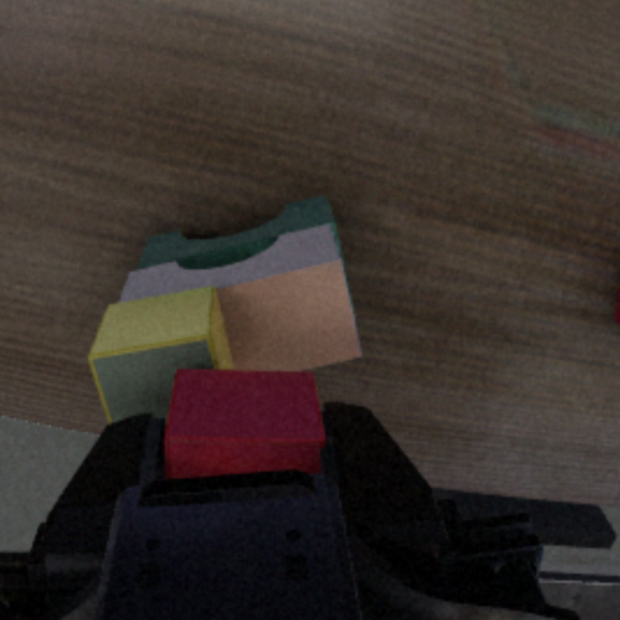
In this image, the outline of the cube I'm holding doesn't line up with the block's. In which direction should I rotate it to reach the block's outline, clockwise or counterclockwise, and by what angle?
Counterclockwise, 13°.
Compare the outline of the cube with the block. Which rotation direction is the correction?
Counterclockwise
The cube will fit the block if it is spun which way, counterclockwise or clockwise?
counterclockwise
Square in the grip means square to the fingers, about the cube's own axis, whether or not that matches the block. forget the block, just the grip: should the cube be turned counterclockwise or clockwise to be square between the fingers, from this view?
counterclockwise
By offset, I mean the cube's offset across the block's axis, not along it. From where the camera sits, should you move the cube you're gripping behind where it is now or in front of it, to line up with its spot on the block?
In front
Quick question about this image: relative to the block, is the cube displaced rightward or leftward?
It's displaced rightward.
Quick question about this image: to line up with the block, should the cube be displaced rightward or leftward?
It should be displaced leftward.
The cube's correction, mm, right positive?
-19 mm
